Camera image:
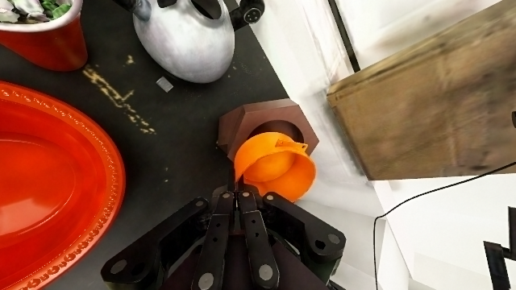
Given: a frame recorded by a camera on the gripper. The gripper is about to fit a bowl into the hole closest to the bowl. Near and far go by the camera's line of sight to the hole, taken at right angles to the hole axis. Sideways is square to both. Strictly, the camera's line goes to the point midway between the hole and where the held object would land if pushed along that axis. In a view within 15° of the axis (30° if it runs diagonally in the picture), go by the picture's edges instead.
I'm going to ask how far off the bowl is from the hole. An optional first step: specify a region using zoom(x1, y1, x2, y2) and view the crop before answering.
zoom(180, 50, 350, 220)
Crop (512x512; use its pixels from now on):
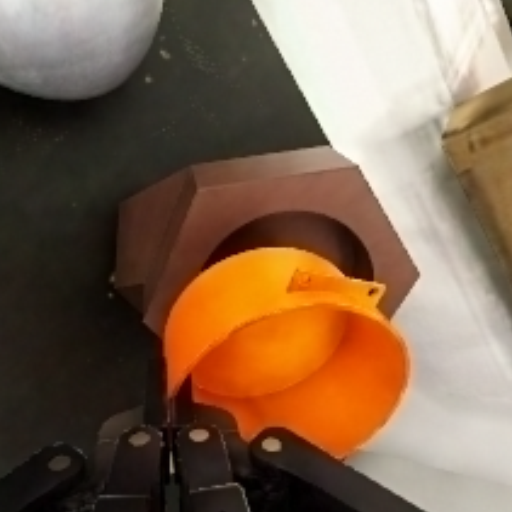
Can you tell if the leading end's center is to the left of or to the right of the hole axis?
left
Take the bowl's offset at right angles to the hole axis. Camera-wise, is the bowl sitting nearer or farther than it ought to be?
nearer
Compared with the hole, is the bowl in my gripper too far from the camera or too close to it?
It's too close to the camera.
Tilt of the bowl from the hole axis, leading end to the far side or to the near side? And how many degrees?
near side, 5.4°
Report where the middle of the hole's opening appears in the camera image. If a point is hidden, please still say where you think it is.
(285,298)
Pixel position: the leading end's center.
(260,328)
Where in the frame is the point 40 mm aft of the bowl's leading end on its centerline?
(289,400)
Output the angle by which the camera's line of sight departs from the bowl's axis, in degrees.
41.7°
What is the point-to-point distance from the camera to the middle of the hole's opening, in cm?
21.7 cm
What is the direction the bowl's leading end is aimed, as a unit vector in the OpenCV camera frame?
[-0.21, -0.55, 0.81]
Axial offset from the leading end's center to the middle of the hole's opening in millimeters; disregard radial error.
26.6 mm
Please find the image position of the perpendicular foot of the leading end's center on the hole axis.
(301,330)
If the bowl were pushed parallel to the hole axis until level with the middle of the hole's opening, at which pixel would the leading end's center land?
(248,295)
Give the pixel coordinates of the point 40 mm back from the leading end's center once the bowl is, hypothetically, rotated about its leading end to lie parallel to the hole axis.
(283,394)
